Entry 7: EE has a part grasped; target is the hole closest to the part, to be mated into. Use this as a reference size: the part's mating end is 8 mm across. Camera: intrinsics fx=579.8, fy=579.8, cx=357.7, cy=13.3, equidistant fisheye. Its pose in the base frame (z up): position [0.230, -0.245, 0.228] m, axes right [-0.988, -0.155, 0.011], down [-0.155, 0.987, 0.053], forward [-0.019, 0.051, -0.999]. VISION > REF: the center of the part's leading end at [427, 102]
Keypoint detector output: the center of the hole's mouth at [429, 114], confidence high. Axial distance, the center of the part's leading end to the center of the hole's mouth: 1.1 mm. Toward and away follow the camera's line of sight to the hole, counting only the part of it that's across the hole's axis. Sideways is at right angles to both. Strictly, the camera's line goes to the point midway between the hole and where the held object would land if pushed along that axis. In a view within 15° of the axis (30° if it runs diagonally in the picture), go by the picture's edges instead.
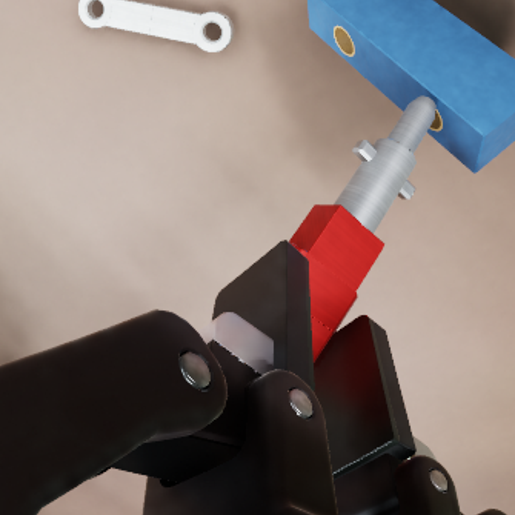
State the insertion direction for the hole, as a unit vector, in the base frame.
[-0.71, -0.51, -0.48]

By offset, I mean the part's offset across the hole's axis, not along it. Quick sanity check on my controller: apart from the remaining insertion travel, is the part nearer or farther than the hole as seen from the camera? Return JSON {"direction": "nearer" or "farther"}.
{"direction": "nearer"}

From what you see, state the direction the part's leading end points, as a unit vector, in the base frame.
[-0.41, -0.68, -0.61]

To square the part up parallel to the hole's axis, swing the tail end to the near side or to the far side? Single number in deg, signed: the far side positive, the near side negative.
5.1

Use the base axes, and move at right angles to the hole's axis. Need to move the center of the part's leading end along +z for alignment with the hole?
no

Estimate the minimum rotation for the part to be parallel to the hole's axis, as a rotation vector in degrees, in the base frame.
[1, 14, -16]
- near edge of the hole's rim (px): [435, 110]
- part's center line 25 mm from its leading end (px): [382, 173]
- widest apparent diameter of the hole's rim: 34 px
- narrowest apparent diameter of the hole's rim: 16 px
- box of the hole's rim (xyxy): [417, 100, 440, 129]
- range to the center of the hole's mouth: 16.4 cm
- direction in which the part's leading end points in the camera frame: [0.51, -0.64, 0.58]
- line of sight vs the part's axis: 57.8°
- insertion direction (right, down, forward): [0.78, -0.42, 0.47]
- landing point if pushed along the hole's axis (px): [430, 100]
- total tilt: 20.8°
